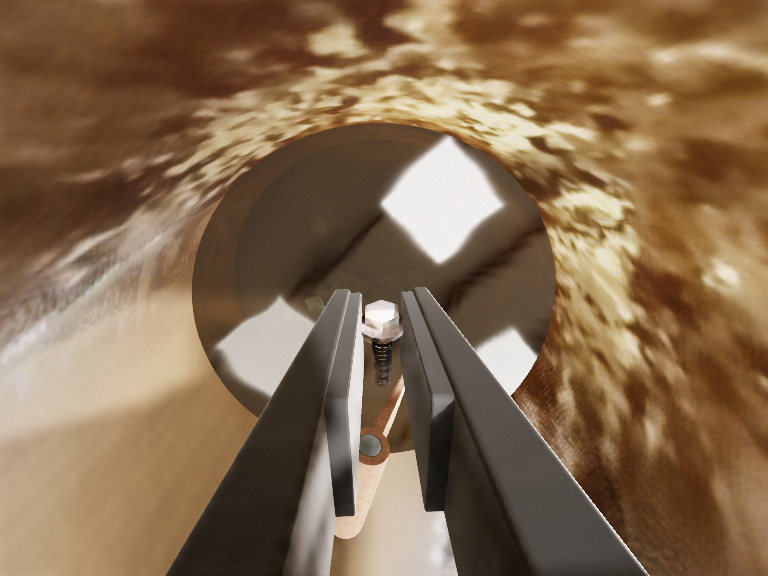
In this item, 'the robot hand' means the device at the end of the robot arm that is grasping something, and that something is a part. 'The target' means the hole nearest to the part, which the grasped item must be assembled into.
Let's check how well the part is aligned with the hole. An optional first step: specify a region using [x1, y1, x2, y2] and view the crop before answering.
[280, 280, 510, 510]
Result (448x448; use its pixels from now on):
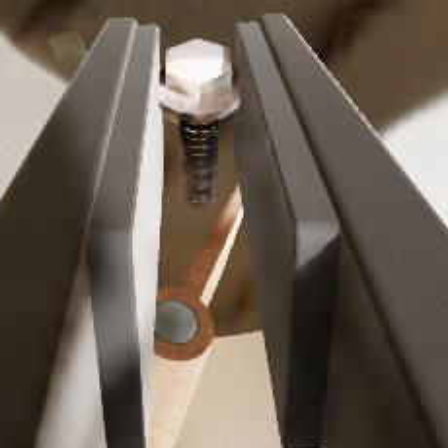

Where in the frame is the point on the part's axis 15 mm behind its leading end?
(198, 128)

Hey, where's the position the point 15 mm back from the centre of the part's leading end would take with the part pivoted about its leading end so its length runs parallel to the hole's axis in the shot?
(224, 117)

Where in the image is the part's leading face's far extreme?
(203, 182)

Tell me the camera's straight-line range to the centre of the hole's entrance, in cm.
11.2 cm

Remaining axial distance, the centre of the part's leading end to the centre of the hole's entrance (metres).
0.0305 m

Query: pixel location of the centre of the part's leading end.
(199, 196)

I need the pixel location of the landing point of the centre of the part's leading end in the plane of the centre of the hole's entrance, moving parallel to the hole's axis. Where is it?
(156, 330)

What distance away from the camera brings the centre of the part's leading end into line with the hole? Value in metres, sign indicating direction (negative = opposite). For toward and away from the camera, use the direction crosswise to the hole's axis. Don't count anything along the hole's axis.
0.0032

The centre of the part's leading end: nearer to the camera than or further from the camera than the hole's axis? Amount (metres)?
0.0032 m nearer

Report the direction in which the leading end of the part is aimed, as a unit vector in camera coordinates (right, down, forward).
[0.00, 0.84, 0.54]

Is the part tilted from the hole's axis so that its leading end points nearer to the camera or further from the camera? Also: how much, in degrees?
16° further

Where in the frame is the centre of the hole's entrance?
(174, 321)

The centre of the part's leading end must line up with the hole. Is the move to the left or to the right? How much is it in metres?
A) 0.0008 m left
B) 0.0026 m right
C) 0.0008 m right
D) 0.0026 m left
B

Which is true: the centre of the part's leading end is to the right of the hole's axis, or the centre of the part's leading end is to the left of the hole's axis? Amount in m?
0.0026 m left
